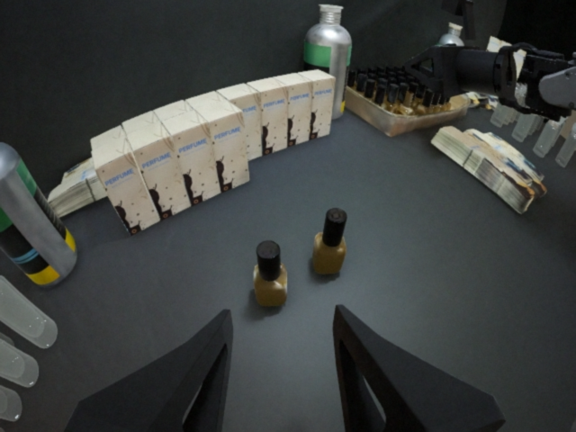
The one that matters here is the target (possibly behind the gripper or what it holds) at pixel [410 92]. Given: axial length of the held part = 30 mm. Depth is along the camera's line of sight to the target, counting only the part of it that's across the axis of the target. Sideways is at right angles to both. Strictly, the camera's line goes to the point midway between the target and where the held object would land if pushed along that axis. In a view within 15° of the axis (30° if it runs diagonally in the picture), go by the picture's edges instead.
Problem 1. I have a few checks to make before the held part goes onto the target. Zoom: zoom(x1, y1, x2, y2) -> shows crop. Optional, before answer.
zoom(360, 10, 460, 110)
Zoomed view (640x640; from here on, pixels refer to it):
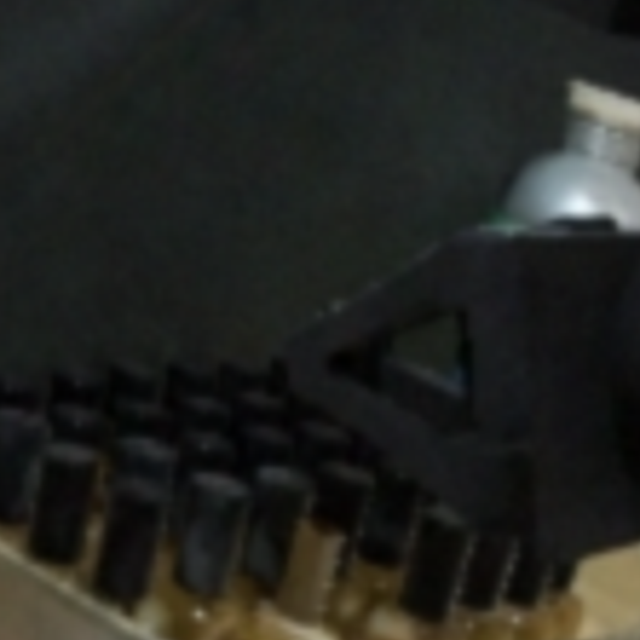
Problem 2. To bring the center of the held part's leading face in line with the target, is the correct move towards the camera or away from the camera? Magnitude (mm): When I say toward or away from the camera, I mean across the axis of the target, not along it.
Hard to tell from this view: probably between 15.0 mm towards and 6.0 mm away. I'd look again from closer, or from another side.
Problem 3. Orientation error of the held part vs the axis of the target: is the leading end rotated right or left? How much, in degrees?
right, 6.9 degrees
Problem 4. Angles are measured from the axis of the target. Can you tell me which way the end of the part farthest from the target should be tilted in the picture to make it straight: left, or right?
Right
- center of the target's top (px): [320, 528]
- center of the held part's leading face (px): [345, 421]
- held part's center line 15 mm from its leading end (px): [351, 364]
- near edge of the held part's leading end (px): [343, 430]
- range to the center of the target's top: 47.1 cm
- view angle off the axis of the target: 71.9 degrees
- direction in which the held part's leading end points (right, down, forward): [0.10, 0.70, 0.71]
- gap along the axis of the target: 29.4 mm
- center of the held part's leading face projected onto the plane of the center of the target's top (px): [320, 528]
